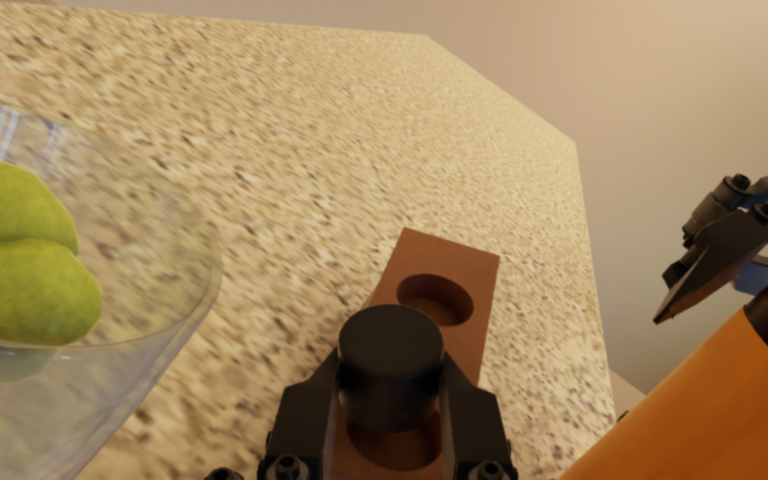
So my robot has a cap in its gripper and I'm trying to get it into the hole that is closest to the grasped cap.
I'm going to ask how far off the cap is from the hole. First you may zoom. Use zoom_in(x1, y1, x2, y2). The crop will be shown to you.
zoom_in(290, 260, 510, 480)
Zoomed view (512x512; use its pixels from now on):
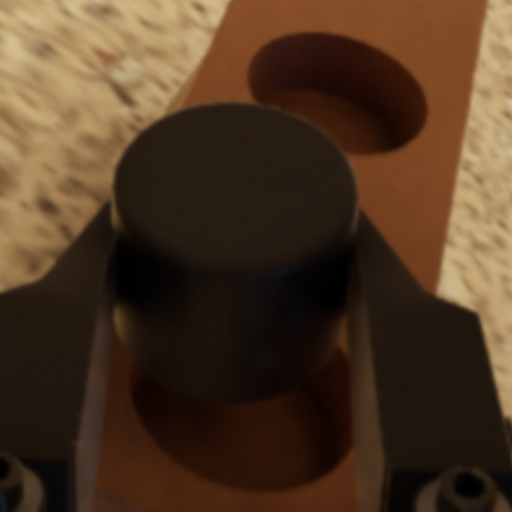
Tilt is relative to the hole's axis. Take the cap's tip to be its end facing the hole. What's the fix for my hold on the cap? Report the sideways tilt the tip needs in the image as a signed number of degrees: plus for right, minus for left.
-8.5°
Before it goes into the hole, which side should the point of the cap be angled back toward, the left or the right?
It should be angled back toward the left.
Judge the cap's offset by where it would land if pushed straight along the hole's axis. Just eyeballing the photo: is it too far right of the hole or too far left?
It's too far left.
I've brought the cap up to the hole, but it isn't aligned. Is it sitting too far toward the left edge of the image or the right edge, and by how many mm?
The left edge, 5.3 mm
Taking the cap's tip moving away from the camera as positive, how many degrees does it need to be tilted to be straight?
-2.2°
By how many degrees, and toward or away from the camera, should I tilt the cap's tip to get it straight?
2.2 degrees, toward the camera.
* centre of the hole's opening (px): (246, 386)
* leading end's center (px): (229, 308)
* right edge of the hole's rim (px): (361, 423)
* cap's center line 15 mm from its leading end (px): (233, 229)
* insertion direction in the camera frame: [-0.18, 0.81, 0.56]
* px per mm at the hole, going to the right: 7.2
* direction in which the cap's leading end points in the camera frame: [-0.03, 0.82, 0.57]
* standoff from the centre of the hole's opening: 14.1 mm
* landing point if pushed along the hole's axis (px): (210, 375)
